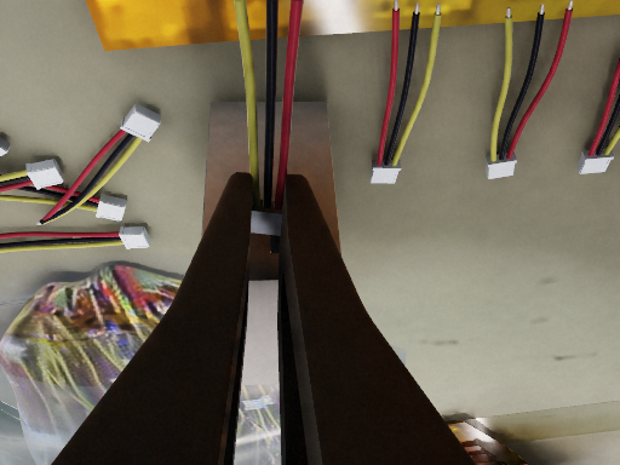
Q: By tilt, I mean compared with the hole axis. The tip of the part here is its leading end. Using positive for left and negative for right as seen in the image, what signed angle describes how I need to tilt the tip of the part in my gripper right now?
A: -4°
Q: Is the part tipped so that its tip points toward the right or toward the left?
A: Its tip points toward the left.
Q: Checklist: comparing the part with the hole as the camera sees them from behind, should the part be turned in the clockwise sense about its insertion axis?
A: No
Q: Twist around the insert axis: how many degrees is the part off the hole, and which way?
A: 7°, clockwise
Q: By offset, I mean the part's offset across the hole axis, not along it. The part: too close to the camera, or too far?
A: Too close
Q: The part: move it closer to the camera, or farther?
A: Farther
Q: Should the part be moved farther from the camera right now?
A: Yes
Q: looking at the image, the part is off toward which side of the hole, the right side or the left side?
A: the left side
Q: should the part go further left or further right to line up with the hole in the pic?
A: further right
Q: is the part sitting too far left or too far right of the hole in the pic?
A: too far left
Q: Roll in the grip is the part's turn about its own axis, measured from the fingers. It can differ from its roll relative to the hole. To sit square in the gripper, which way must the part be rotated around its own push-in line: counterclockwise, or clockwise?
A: It must be rotated counterclockwise, by 5 degrees.
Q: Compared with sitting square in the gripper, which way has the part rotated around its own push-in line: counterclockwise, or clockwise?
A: It has rotated clockwise, by 5 degrees.
